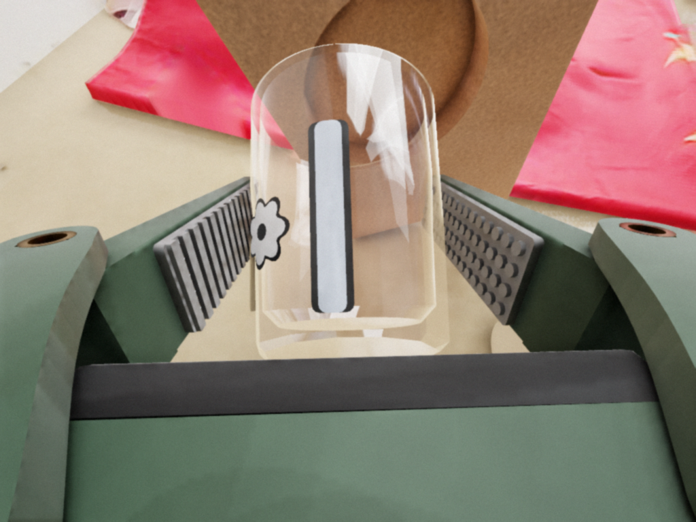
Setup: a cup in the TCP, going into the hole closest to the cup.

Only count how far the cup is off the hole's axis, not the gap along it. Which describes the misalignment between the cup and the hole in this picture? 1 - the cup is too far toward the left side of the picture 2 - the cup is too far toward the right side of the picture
1
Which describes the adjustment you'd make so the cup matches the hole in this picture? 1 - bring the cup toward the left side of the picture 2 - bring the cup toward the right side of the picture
2
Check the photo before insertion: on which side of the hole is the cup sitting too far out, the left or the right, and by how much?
The left, 22 mm
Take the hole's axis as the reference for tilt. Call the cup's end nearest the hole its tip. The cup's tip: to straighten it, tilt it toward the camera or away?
Away, by 13°.
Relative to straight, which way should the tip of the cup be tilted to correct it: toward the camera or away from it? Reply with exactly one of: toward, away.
away
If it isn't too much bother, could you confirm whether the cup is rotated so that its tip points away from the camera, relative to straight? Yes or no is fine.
No
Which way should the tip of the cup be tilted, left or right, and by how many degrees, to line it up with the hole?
Left, 9 degrees
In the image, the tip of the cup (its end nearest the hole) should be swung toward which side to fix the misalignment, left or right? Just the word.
left
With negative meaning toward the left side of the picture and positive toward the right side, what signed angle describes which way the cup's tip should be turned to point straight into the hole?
-9°
